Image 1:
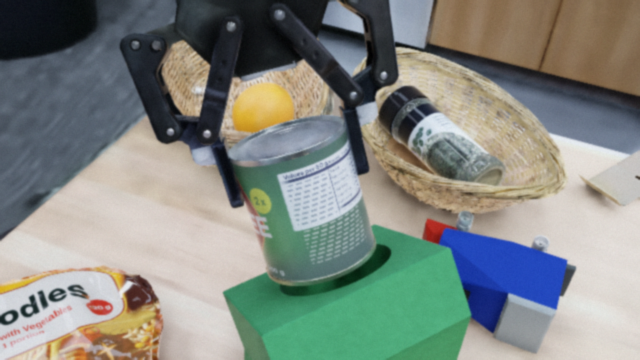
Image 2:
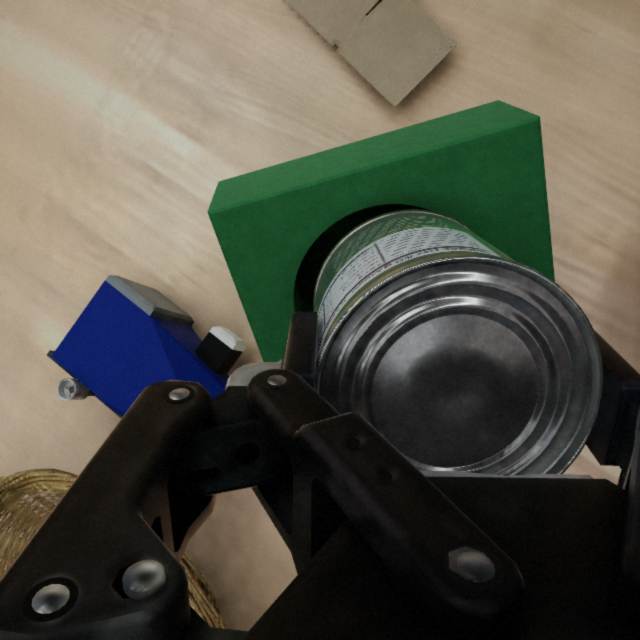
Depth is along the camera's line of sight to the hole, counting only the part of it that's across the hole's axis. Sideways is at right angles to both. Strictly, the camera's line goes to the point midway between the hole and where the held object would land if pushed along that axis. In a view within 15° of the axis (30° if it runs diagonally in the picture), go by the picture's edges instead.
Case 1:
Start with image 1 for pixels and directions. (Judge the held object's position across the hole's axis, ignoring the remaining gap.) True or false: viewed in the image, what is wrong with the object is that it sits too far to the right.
False

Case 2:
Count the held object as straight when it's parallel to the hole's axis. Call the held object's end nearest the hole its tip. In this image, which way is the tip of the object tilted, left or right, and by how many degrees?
Left, 3 degrees

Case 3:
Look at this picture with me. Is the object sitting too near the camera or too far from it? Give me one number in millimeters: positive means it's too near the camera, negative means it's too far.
+2 mm

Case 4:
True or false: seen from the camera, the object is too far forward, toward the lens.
True

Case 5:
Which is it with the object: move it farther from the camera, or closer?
Move it farther from the camera, 2 mm.

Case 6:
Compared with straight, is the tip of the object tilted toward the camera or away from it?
The tip is tilted 9° away from the camera.
